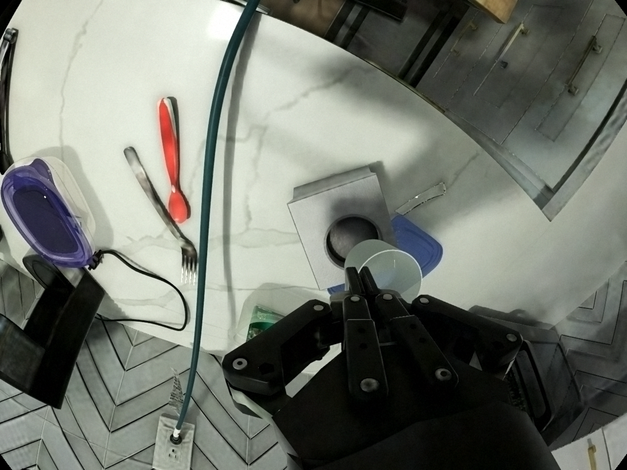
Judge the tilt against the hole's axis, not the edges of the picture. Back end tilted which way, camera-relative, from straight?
Toward the camera.
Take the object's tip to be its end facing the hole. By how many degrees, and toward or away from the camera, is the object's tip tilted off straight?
3 degrees, away from the camera.
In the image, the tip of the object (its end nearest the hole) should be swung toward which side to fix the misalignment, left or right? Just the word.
right
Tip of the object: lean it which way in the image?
Right
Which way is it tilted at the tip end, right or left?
left
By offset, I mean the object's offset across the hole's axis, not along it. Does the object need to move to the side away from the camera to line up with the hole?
No
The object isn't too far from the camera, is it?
Yes, it is.
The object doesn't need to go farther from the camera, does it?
No, it doesn't.
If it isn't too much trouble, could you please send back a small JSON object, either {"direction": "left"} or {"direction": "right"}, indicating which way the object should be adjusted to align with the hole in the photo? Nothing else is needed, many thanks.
{"direction": "left"}
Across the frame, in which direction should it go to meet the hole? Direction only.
left
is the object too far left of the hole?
no
